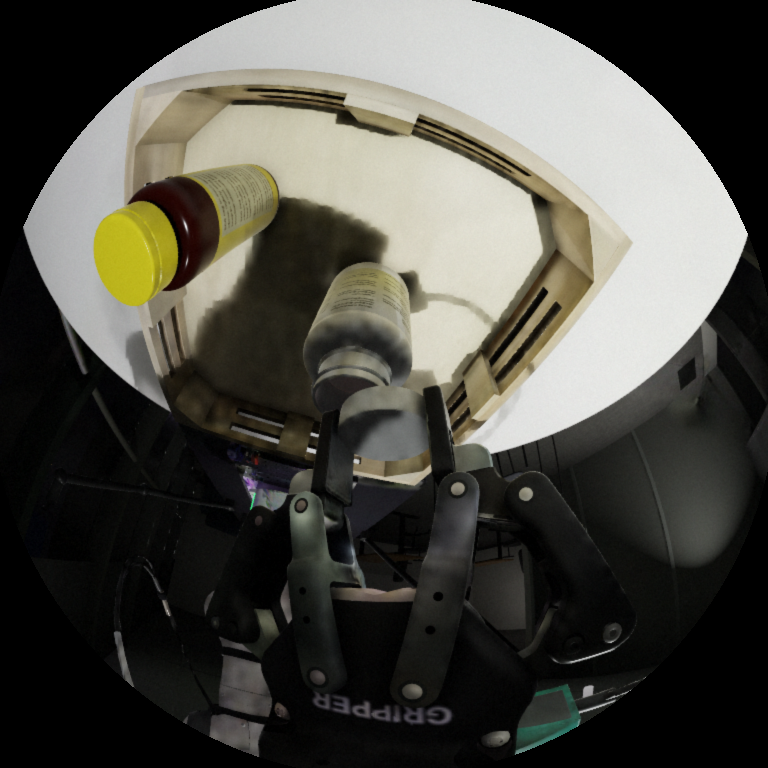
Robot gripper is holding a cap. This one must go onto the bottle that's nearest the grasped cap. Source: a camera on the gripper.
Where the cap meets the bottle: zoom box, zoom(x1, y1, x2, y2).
zoom(180, 290, 470, 580)
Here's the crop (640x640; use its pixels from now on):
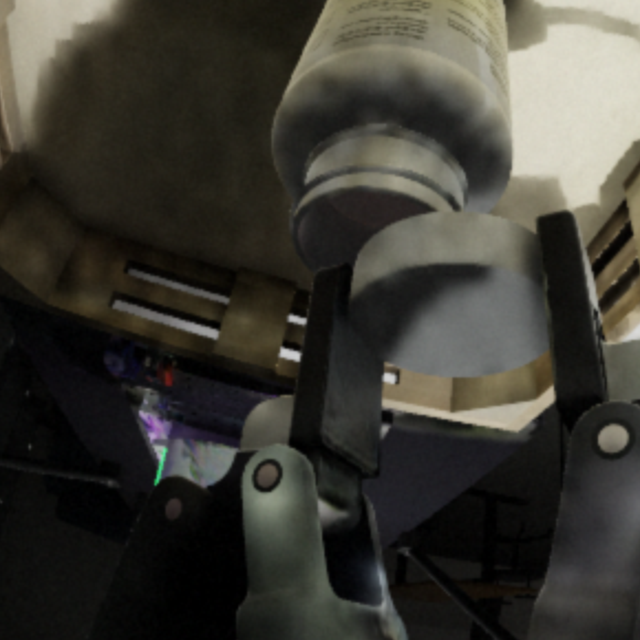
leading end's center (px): [457, 281]
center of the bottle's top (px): [374, 248]
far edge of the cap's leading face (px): [446, 334]
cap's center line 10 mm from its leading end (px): [456, 324]
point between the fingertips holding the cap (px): [453, 264]
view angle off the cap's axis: 53°
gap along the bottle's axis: 0.6 cm
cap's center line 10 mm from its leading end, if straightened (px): [455, 324]
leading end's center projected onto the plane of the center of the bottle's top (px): [458, 257]
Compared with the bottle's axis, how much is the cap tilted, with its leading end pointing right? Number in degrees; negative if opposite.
-1
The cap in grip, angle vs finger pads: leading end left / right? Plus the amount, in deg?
1° right
